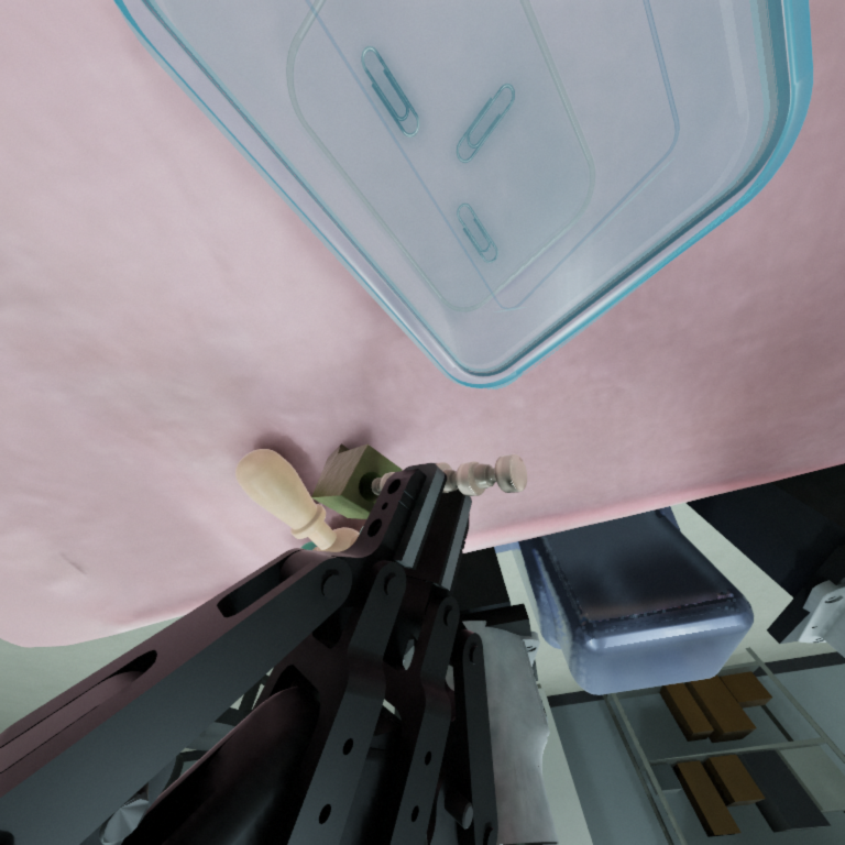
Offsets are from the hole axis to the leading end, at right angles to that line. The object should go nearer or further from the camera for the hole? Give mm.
Nearer, 2 mm.

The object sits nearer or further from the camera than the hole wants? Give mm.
Further, 2 mm.

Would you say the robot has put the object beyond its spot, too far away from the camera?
Yes

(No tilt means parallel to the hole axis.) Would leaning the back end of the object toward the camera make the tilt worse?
No

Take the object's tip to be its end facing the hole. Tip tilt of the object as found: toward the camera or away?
As found, the tip is tilted 3.1° toward the camera.
